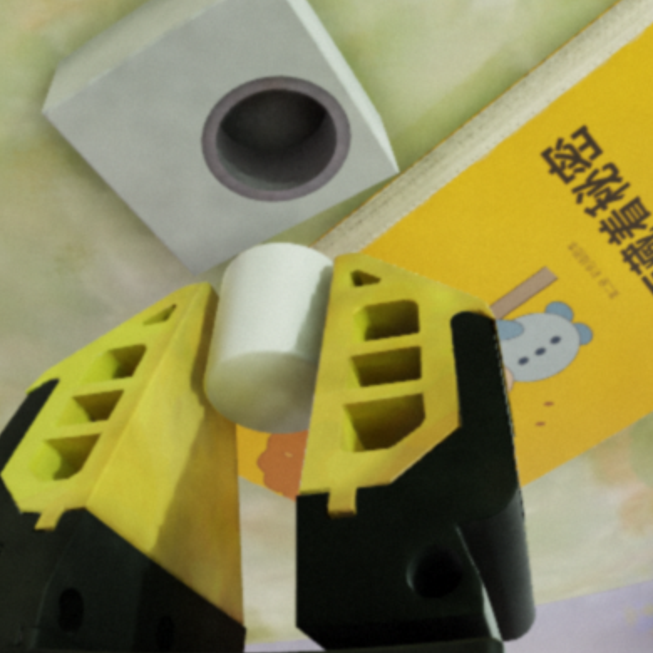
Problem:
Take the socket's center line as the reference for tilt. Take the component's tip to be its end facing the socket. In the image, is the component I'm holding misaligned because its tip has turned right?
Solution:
Yes
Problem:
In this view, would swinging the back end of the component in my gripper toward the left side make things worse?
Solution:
Yes
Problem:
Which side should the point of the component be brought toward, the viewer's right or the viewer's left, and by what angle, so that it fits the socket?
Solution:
The viewer's left, 9°
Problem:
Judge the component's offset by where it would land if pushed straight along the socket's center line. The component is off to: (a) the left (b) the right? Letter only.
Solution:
a
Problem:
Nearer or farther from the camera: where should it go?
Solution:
nearer
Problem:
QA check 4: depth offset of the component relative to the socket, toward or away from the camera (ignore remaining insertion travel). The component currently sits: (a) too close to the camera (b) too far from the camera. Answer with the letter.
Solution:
b
